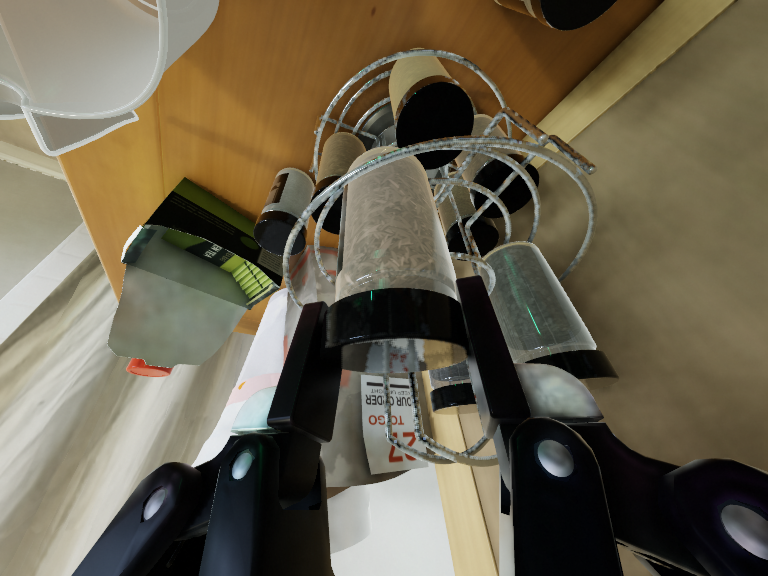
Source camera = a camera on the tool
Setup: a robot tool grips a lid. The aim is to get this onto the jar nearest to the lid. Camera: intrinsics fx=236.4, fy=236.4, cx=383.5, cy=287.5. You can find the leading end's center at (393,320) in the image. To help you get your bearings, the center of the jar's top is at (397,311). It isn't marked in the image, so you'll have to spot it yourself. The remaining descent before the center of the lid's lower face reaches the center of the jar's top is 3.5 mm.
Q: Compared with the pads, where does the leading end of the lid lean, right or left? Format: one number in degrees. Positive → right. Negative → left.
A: 0.9

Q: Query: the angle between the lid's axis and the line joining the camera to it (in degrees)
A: 68.4°

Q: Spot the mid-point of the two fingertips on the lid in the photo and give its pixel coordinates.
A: (393,304)

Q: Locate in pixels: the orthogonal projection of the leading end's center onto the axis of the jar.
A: (398,320)

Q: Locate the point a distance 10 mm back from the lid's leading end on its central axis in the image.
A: (395,351)

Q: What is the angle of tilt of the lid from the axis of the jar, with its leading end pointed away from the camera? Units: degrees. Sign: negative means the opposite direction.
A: -5.6

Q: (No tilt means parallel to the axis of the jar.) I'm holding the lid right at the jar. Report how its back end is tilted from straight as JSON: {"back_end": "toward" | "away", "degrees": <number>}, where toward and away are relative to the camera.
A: {"back_end": "away", "degrees": 5.6}

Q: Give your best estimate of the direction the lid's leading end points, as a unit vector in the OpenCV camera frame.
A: [-0.02, -0.87, 0.49]

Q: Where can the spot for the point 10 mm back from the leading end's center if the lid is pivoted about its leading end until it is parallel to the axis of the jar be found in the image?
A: (396,350)

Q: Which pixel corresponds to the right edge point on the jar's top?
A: (460,305)

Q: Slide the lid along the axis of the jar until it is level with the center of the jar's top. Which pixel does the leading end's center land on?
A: (393,311)

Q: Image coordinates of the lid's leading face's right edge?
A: (463,317)

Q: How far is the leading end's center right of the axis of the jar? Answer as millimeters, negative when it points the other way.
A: -1.7

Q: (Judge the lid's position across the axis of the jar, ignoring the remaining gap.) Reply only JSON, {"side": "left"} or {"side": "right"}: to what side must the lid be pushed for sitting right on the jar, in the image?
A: {"side": "right"}
